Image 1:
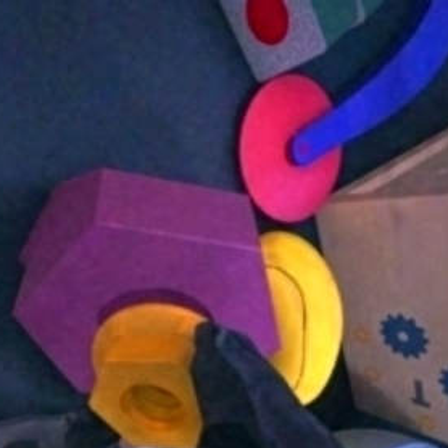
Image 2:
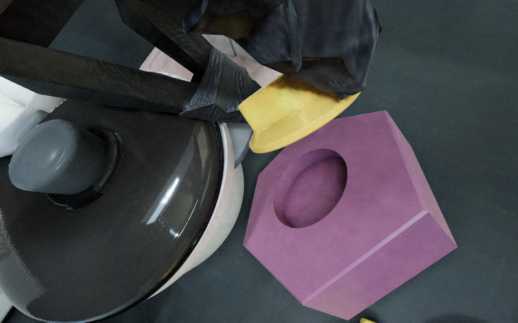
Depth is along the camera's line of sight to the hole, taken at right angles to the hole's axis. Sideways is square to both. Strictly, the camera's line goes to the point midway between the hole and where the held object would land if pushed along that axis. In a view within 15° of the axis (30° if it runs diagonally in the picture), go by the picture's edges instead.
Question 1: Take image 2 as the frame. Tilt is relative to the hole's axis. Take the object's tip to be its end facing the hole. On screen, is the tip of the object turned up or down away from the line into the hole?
down
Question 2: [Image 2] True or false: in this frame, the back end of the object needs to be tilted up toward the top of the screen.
False
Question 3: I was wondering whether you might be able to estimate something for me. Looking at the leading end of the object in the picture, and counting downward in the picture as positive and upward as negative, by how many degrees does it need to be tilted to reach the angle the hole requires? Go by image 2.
-15°
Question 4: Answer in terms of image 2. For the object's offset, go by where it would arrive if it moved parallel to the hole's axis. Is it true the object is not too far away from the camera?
Yes
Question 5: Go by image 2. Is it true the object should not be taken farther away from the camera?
No
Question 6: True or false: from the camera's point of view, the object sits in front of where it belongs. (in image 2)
True
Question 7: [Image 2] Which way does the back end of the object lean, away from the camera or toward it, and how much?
Away from the camera, 10 degrees.
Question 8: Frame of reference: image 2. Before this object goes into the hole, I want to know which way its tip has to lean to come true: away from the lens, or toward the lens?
Away from the lens
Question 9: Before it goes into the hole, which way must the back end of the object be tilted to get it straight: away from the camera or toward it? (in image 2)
The back end must be tilted 10° toward the camera.
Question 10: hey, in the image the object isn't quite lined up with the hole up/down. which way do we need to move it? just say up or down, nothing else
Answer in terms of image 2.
down
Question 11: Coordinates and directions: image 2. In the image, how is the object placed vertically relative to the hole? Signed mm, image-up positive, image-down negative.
+16.3 mm
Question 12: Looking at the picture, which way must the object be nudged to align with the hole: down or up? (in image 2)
Down
